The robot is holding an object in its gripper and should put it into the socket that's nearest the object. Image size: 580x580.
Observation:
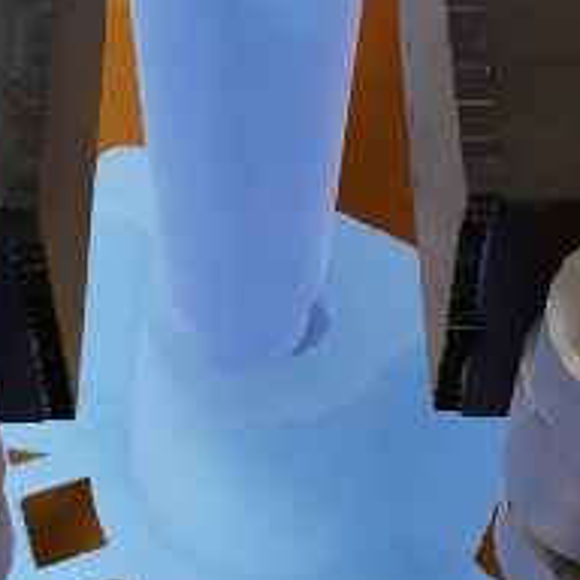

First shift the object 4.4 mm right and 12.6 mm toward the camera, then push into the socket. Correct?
Not yet. That move goes the wrong way. Tilt the object's back end 8° away from the camera, pivoting on its leading end. Move the object 4.4 mm right and 12.6 mm away from the camera. Then guide it straight in.
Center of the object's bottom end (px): x=242, y=312
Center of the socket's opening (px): x=273, y=301
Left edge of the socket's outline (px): x=211, y=303
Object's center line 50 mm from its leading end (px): x=244, y=157
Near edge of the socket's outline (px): x=274, y=358
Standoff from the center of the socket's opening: 21.5 mm
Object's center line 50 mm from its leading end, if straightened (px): x=234, y=106
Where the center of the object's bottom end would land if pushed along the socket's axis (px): x=245, y=380
